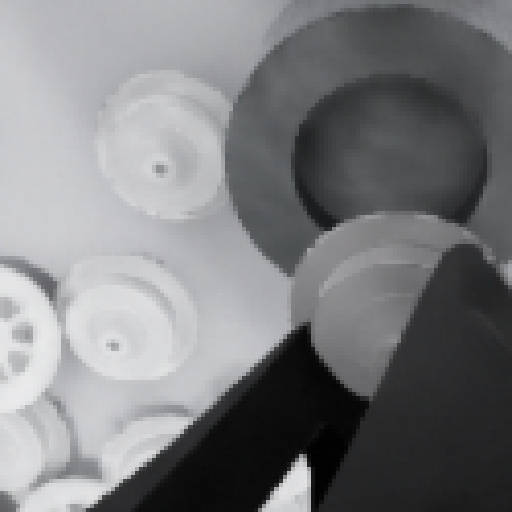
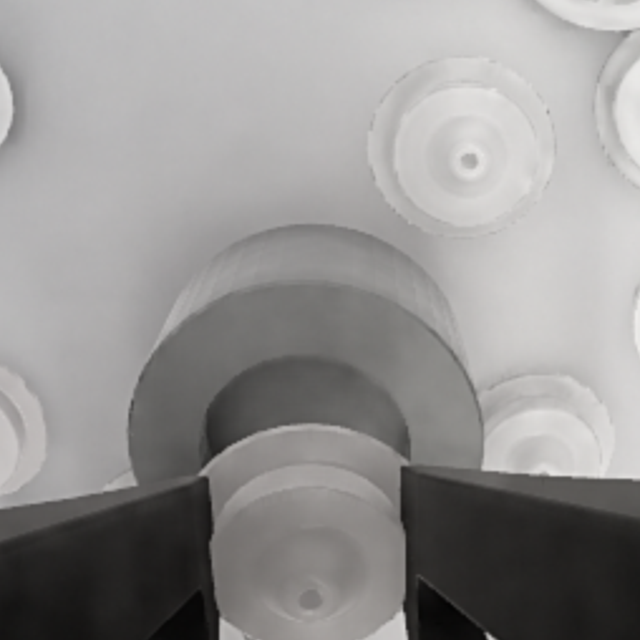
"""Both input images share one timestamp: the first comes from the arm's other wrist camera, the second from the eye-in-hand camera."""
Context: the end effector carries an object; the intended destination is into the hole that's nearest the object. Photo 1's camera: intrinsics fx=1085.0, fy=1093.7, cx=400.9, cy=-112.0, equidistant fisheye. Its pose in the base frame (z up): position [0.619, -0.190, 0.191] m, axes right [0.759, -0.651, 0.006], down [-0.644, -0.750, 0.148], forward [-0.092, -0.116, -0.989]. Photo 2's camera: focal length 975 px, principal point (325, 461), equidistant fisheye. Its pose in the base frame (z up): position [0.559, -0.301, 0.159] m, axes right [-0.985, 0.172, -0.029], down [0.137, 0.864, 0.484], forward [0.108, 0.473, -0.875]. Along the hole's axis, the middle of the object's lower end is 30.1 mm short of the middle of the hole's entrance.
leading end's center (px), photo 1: (401, 305)
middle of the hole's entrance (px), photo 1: (390, 167)
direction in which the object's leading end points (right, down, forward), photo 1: [0.04, -0.19, 0.98]
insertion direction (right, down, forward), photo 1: [-0.01, -0.15, 0.99]
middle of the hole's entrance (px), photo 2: (304, 453)
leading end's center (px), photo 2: (308, 536)
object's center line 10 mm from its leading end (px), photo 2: (310, 590)
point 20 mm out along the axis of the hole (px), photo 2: (296, 532)
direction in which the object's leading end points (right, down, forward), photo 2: [-0.03, -0.48, 0.88]
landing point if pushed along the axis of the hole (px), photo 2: (318, 414)
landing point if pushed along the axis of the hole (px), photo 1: (400, 205)

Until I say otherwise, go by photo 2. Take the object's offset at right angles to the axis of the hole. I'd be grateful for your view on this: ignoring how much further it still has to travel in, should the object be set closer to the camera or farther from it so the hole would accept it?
farther

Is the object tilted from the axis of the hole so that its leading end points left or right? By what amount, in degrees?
3° left

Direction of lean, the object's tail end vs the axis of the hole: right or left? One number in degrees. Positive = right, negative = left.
+3

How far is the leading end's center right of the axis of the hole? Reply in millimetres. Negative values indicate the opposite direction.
+1.4

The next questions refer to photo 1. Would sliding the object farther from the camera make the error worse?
Yes

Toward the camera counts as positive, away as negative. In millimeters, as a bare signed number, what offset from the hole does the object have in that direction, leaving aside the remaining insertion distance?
-6.2

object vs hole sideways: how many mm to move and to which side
1.5 mm, left
